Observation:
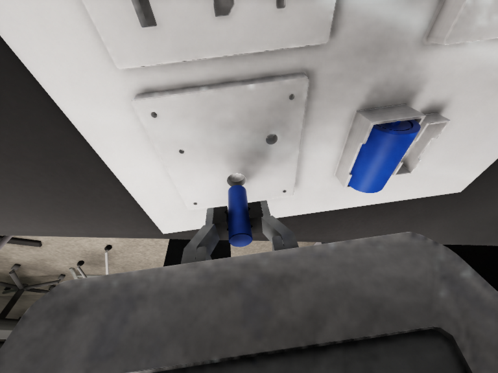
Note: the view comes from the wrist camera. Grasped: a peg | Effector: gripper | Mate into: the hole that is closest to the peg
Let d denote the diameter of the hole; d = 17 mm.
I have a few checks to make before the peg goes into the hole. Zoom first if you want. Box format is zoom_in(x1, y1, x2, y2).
zoom_in(180, 160, 300, 280)
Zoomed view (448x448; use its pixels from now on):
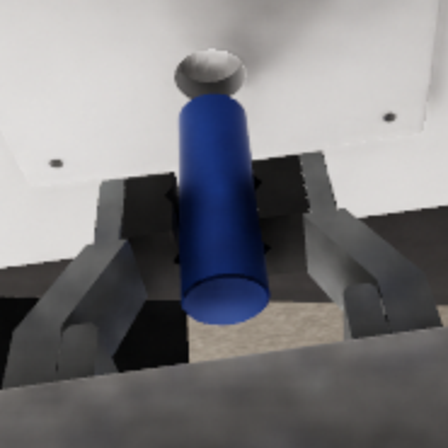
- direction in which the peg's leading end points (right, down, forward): [-0.10, -0.65, 0.75]
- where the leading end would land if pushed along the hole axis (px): (209, 83)

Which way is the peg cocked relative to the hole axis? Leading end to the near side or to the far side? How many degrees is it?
4.0° to the far side

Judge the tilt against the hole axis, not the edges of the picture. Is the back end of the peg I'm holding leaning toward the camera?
Yes.
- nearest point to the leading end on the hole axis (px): (213, 112)
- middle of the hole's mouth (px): (210, 77)
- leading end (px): (212, 118)

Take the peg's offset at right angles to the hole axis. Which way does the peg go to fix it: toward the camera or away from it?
Toward the camera, 2 mm.
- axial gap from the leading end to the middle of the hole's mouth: 12 mm
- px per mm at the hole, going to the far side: 3.0
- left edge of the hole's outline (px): (175, 80)
